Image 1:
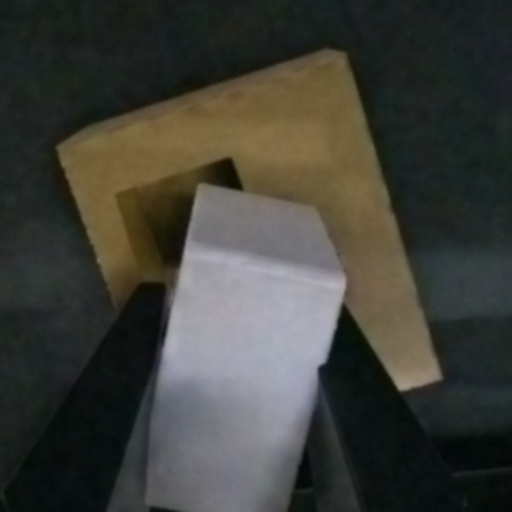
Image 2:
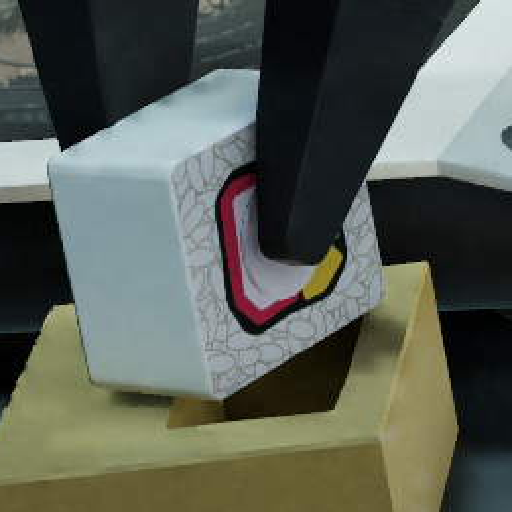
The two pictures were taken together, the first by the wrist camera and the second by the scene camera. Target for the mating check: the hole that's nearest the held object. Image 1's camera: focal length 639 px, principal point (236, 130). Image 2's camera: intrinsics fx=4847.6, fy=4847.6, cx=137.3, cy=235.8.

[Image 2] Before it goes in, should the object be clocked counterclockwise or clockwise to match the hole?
counterclockwise
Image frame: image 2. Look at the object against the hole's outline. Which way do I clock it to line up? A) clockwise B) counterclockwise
B
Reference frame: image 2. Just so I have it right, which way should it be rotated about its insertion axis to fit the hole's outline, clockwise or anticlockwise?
Anticlockwise
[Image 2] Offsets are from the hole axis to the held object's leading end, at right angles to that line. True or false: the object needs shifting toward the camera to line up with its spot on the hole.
True
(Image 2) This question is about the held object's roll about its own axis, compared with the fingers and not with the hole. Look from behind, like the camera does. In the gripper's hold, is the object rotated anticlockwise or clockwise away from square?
It's rotated clockwise by 12 degrees.
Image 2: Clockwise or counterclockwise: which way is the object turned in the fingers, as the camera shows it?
clockwise
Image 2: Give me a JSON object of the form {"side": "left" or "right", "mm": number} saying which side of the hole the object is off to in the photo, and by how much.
{"side": "left", "mm": 2.9}
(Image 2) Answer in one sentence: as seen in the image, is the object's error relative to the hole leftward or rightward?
Its error is leftward.
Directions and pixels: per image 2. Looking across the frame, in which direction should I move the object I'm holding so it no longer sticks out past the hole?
To the right.
